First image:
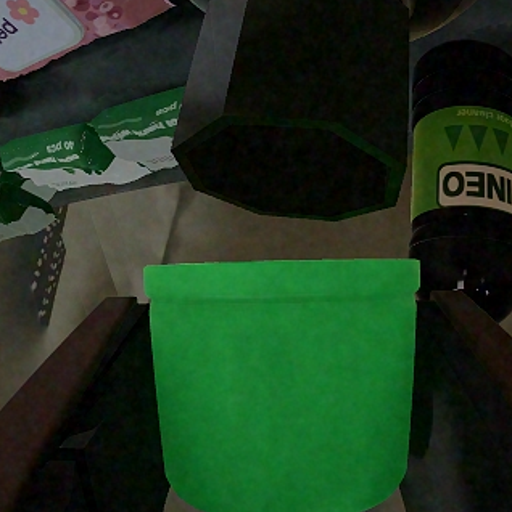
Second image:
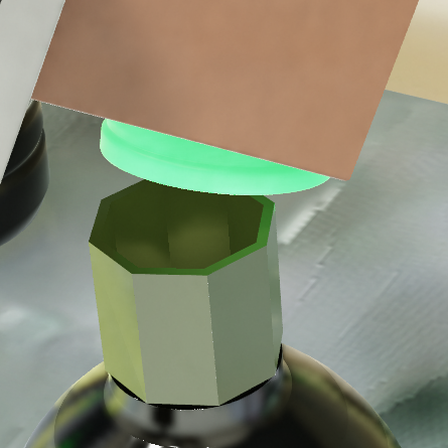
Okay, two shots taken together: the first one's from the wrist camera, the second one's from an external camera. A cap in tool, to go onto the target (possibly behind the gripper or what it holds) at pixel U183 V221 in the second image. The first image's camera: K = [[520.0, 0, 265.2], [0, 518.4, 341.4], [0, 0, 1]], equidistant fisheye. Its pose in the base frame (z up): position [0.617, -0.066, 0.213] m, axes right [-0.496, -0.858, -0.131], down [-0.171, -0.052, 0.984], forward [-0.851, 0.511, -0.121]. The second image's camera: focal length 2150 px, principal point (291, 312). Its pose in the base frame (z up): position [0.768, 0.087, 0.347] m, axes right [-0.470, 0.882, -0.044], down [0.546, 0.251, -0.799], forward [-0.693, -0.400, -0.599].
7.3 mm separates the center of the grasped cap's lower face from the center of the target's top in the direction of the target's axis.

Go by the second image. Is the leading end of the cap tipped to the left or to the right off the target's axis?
left
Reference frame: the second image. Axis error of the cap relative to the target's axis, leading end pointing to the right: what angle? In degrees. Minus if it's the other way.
-10.1
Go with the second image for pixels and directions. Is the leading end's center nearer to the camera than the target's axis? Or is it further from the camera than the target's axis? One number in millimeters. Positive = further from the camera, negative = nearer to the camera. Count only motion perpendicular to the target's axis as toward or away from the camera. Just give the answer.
2.9
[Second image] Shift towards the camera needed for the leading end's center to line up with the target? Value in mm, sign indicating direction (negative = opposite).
2.9
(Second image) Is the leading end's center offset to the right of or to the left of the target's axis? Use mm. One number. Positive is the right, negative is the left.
5.0
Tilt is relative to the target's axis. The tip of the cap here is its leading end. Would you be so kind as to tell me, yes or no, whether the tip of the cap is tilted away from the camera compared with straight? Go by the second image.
No
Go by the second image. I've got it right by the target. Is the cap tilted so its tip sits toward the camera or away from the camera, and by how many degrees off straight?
Tip toward the camera, 15.4°
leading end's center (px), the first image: (281, 260)
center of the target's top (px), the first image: (288, 178)
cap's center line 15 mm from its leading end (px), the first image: (284, 392)
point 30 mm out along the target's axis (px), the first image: (249, 472)
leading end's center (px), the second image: (217, 158)
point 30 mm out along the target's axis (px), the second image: (165, 17)
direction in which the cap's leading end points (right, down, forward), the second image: [-0.11, 0.93, 0.35]
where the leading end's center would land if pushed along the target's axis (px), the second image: (220, 205)
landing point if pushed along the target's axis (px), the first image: (289, 200)
